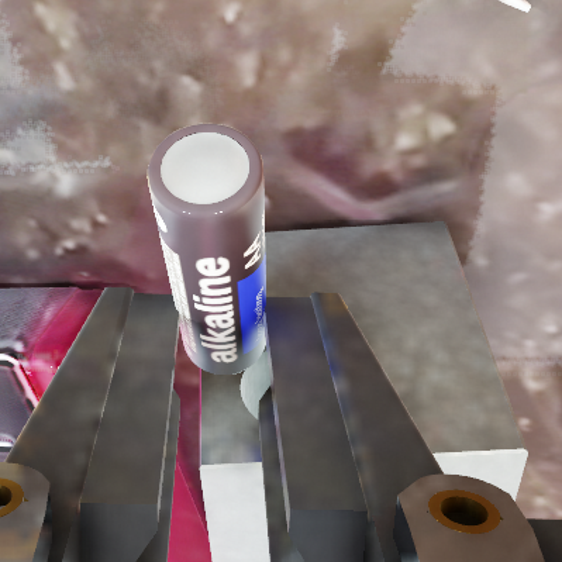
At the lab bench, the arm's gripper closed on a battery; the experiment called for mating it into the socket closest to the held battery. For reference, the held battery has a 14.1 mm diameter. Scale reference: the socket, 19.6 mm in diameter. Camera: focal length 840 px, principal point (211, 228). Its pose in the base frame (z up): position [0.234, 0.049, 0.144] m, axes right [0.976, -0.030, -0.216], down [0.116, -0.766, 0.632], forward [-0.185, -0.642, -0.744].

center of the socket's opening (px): (296, 385)
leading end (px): (225, 340)
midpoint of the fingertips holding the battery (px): (220, 362)
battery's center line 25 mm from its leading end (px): (216, 268)
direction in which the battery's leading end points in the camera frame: [0.06, 0.53, 0.84]
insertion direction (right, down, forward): [0.07, 0.77, 0.63]
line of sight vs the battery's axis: 25°
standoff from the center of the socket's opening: 9.1 mm
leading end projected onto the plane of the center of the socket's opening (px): (228, 376)

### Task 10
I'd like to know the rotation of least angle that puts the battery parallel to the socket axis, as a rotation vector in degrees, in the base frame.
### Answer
[-18, -1, 4]

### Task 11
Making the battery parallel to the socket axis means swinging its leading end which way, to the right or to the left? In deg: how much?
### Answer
0°

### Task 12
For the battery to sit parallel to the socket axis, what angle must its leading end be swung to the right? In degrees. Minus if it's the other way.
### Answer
0

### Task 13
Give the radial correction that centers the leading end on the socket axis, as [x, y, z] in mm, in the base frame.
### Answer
[12.2, 0.5, 0.3]

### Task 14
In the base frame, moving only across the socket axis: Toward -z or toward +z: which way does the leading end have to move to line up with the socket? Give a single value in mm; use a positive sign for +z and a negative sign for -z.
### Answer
+0.3

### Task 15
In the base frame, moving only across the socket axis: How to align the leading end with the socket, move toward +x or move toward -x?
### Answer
+x

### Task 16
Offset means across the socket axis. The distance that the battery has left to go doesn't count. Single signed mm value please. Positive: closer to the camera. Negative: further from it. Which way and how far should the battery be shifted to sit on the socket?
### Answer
2.8

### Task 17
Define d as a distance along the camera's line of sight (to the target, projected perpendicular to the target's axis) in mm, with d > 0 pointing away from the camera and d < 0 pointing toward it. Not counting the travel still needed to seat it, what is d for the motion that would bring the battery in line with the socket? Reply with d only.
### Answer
-2.8

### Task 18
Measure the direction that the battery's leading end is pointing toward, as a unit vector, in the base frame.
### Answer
[-0.03, -0.95, -0.31]

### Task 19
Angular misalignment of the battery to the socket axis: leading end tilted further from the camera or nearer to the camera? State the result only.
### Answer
further
